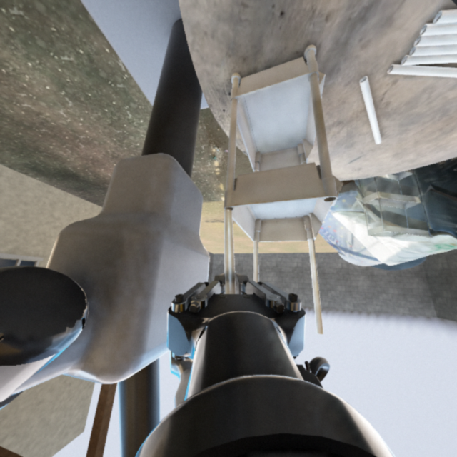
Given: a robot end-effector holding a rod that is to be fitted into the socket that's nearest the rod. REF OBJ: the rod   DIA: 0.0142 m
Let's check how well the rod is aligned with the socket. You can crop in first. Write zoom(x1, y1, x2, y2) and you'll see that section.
zoom(180, 170, 280, 270)
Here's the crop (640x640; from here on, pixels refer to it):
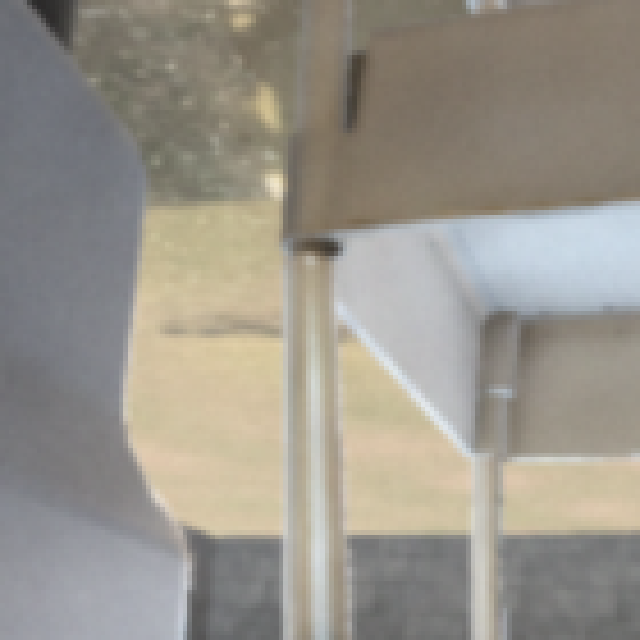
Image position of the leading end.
(309, 268)
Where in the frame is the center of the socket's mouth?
(314, 248)
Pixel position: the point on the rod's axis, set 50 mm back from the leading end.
(313, 419)
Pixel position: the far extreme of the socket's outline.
(313, 259)
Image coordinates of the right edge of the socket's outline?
(342, 250)
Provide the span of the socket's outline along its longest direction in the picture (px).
56 px
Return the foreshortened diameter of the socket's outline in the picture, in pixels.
22 px
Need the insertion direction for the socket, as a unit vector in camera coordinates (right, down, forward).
[0.05, -0.96, 0.29]
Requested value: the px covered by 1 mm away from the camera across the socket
1.5
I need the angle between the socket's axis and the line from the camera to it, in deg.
66.6°
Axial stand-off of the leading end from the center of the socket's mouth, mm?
4 mm
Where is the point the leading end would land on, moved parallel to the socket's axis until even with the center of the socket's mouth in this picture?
(309, 255)
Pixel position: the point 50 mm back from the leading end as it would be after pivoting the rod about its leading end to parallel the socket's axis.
(299, 447)
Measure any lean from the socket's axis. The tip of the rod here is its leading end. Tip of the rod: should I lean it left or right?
Right.
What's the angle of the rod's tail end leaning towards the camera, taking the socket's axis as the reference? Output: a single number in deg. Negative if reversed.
20.3
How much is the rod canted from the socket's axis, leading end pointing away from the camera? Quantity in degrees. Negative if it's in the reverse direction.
20.3
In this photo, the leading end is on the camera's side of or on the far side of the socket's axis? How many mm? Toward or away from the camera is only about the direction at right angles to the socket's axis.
Can't tell exactly from this view: probably between 7 mm to the camera's side and 7 mm to the far side. I'd look again from closer, or from another side.
